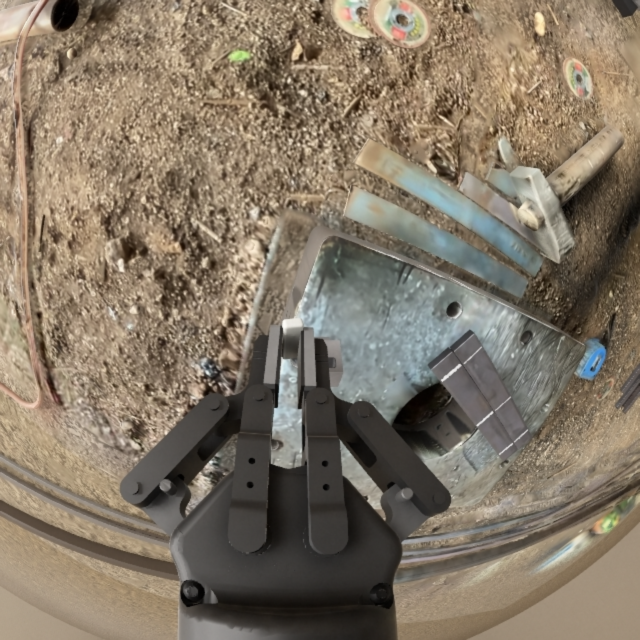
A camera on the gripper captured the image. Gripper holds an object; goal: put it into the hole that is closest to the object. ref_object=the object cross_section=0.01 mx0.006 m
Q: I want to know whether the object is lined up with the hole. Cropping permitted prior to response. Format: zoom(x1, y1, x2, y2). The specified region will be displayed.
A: zoom(200, 250, 370, 420)
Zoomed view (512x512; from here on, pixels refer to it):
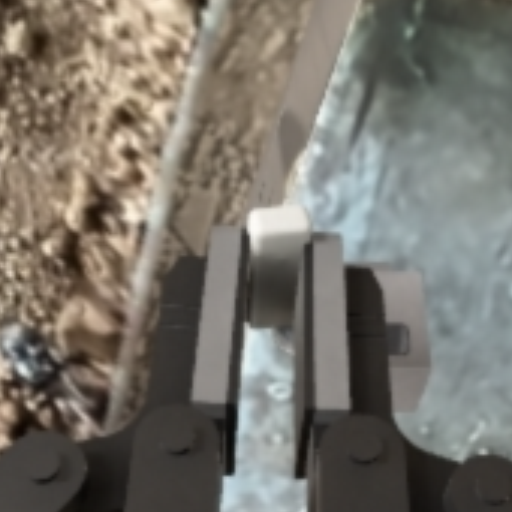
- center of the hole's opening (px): (380, 338)
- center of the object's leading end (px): (271, 317)
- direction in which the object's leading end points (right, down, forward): [-0.13, 0.67, 0.73]
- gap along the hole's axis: 12 mm
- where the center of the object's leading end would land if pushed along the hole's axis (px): (269, 349)
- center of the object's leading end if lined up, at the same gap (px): (388, 307)

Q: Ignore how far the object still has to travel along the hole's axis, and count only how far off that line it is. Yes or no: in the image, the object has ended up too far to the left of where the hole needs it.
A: Yes

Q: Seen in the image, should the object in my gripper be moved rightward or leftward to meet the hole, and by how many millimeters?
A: Rightward, 21 mm

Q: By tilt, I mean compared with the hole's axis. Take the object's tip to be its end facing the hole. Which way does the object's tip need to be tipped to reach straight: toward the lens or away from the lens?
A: Away from the lens, by 5°.

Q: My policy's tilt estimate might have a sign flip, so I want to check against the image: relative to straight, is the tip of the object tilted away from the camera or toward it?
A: The tip is tilted toward the camera.

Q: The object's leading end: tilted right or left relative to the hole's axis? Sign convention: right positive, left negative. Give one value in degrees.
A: 0

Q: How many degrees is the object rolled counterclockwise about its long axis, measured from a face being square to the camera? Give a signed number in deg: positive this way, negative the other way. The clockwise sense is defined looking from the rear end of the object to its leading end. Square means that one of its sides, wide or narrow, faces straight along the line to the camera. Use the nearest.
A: 17

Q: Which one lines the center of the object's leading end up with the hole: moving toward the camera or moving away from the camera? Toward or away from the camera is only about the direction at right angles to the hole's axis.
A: away

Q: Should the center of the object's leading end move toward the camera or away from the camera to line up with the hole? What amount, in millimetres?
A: 7 mm away

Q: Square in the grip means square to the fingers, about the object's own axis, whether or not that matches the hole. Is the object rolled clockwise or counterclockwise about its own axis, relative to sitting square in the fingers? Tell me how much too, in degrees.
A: 14° counterclockwise

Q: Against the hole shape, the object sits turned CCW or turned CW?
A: CCW
